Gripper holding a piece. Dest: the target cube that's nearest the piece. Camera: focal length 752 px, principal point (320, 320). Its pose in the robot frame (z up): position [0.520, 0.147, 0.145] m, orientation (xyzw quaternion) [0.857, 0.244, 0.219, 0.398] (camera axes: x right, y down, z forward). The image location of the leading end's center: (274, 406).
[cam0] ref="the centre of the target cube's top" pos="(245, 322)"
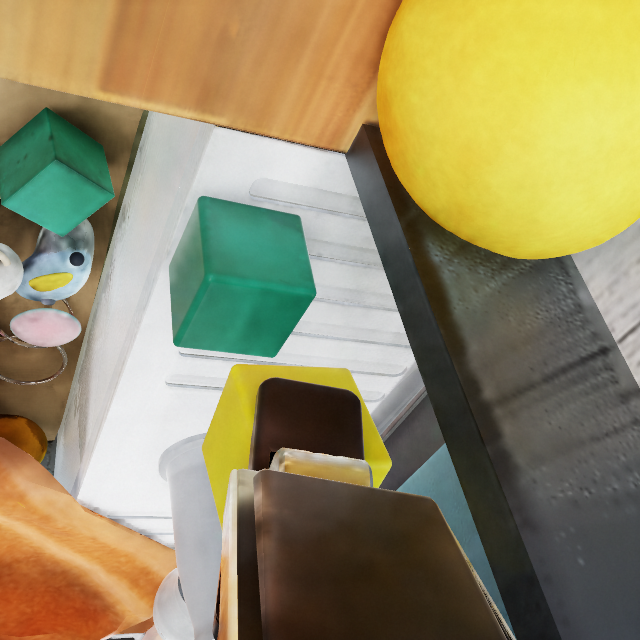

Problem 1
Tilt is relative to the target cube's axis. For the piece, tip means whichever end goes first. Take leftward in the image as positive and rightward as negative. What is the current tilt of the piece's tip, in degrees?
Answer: 7°
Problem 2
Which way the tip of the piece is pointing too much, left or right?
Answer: It points too much to the left.
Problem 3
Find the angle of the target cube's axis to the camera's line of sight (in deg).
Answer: 53 degrees
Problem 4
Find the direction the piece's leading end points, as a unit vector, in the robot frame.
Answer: [-0.01, -0.19, -0.98]
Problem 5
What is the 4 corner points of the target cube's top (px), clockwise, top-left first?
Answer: (208, 277), (319, 294), (275, 360), (173, 350)
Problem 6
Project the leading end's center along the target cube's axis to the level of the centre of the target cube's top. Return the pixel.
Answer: (259, 321)
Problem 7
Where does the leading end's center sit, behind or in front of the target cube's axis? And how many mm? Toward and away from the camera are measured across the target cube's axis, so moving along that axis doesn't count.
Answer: Behind, 0.4 mm
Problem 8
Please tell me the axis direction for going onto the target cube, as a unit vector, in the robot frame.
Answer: [0.00, 0.00, -1.00]
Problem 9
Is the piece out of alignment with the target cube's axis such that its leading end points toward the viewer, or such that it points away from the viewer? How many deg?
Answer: Away, 9 degrees
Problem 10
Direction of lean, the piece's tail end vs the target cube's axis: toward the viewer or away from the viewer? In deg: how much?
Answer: Toward, 9 degrees
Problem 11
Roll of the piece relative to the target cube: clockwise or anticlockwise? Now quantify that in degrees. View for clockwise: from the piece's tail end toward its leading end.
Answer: Anticlockwise, 2 degrees
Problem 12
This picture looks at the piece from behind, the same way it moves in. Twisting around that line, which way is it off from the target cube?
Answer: Counterclockwise.
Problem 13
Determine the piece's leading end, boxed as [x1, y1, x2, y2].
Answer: [198, 360, 351, 446]
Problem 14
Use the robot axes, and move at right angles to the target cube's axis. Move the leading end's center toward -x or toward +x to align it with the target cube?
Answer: -x
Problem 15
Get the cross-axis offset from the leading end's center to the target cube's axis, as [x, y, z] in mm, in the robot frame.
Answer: [-3.1, -2.0, 0.0]
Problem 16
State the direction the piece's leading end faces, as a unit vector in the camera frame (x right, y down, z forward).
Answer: [-0.30, -0.67, 0.68]
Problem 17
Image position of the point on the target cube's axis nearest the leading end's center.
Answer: (258, 408)
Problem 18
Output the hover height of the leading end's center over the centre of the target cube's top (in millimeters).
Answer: 25.5 mm
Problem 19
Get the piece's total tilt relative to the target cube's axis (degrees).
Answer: 11 degrees
